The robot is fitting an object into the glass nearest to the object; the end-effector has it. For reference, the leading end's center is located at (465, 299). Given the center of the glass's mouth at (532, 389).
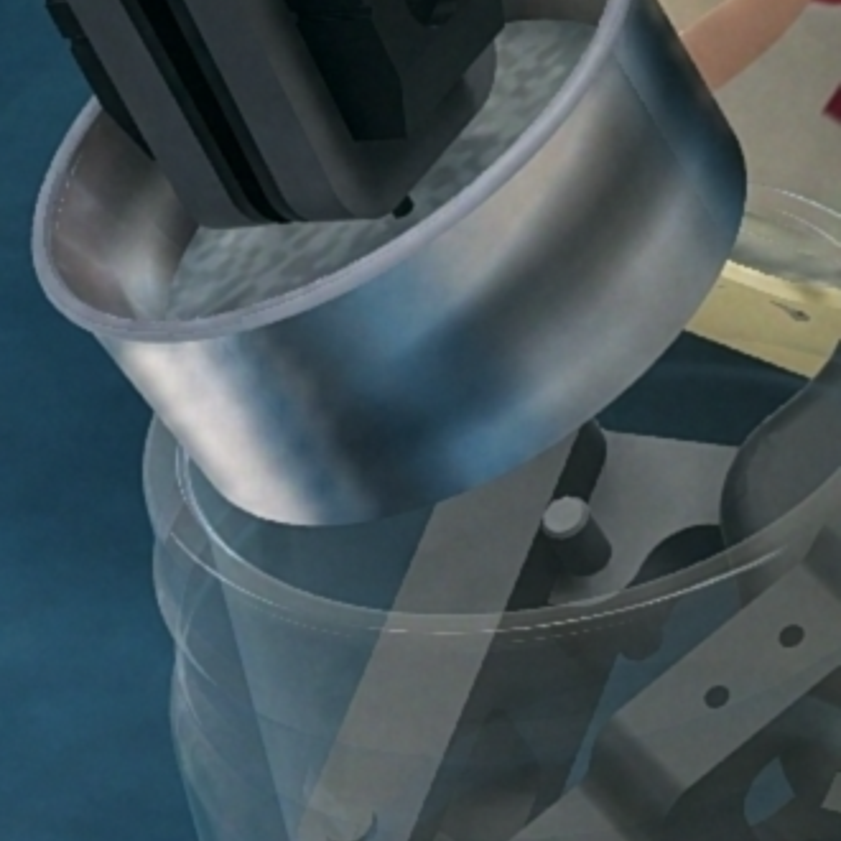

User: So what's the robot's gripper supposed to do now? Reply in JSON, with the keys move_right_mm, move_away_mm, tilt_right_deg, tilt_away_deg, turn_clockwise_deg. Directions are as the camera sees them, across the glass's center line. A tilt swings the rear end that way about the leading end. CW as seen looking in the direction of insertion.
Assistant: {"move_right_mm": 3.5, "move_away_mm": -1.6, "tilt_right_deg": 18, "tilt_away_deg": 0, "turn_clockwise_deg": 0}

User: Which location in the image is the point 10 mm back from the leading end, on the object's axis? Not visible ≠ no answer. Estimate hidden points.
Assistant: (400, 205)

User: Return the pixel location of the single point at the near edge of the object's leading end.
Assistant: (501, 476)

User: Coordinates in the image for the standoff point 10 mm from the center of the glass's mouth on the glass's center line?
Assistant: (509, 283)

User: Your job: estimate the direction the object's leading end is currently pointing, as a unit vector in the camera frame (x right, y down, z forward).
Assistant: [0.54, 0.68, 0.49]

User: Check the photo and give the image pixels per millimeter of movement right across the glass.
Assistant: 13.2

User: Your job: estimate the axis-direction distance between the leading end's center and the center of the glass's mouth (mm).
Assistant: 8.4 mm

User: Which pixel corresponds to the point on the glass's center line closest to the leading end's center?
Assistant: (513, 301)

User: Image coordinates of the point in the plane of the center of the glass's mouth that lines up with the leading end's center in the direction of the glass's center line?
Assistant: (484, 388)

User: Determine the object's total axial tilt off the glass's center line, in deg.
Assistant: 18.3°
